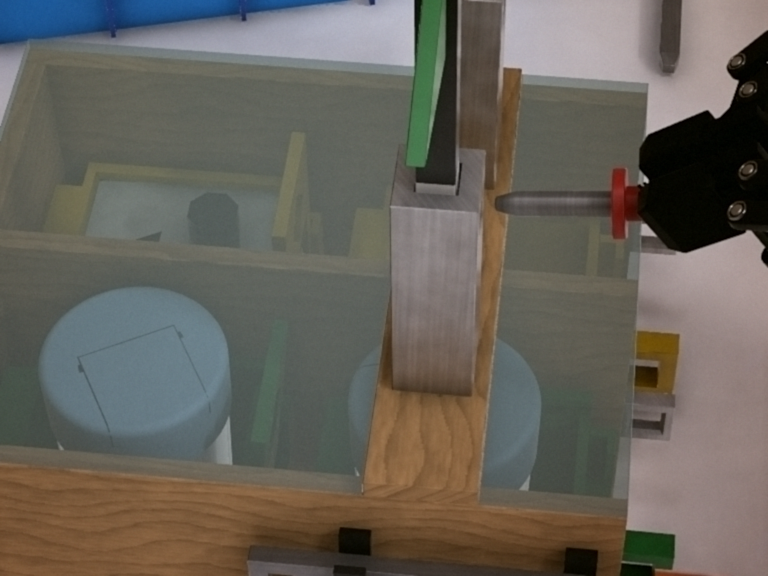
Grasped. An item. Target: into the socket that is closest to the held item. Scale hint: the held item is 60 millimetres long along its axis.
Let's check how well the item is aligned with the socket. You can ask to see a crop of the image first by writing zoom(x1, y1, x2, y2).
zoom(440, 120, 610, 290)
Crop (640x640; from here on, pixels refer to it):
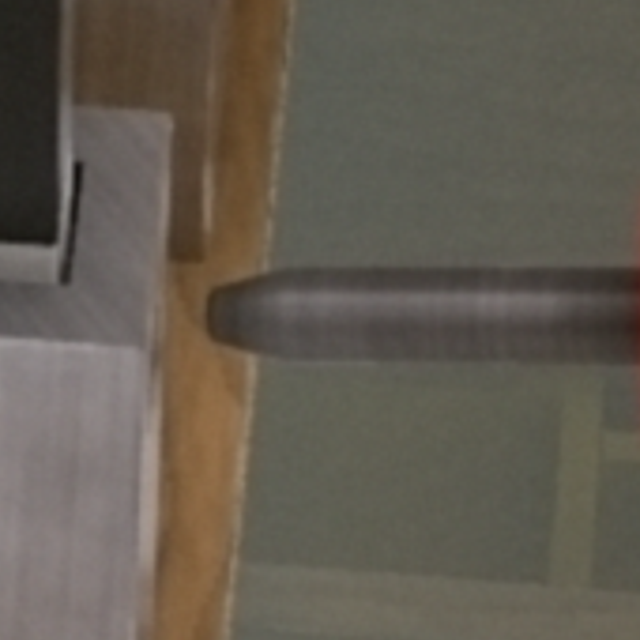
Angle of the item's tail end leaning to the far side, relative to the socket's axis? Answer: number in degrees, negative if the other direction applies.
-5
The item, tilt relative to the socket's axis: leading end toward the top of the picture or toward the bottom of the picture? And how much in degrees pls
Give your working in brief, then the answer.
Leading end at (208, 315)
20 mm back along its center line: (537, 314)
If it were straight, that would be at (537, 340)
The difference has a component of 25.7 px toward the top of the picture
At about 16.53 px/mm, that's 25.7 / 16.53 = 1.6 mm
Its tail end leans asin(1.6 / 20) = 5° that way, so its leading end points toward the bottom of the picture
Answer: 5° down
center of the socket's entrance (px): (152, 362)
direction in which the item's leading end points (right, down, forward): [-0.99, 0.00, 0.17]
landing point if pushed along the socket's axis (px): (154, 311)
